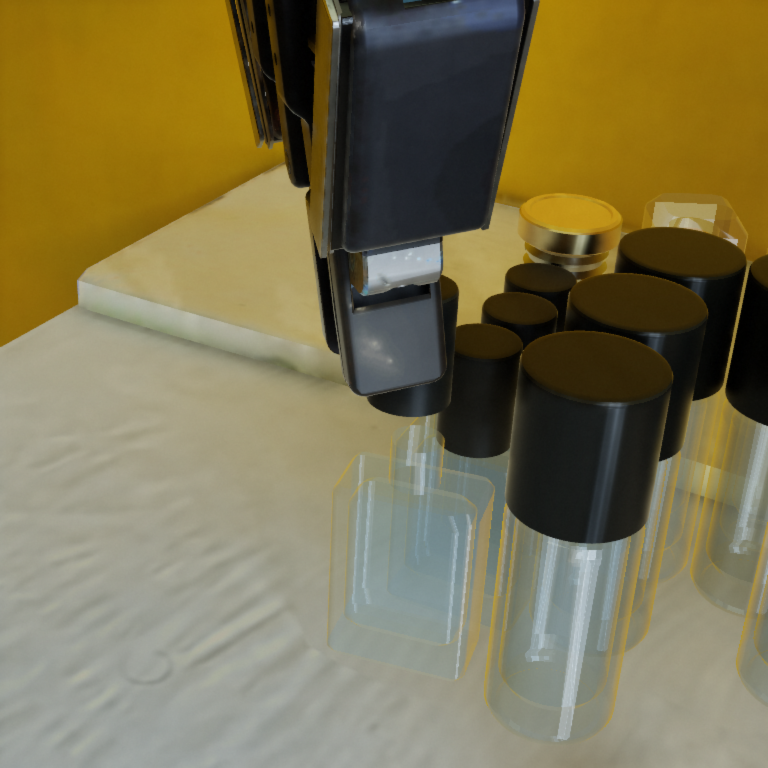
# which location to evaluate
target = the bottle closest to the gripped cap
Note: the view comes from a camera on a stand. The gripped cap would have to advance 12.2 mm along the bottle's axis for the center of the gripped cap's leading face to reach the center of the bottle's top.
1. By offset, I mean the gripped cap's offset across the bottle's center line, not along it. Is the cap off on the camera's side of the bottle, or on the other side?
the camera's side

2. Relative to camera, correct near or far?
Far

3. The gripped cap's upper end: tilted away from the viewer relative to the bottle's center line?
yes

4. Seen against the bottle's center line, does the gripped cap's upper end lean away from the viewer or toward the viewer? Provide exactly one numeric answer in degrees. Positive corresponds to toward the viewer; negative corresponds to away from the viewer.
-2

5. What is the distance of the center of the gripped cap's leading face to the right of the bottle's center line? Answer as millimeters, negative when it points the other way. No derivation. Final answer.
-2.8
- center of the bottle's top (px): x=417, y=438
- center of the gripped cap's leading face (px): x=408, y=396
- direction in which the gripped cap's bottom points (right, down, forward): [-0.05, 0.89, 0.45]
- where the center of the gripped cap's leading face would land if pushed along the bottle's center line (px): x=405, y=442
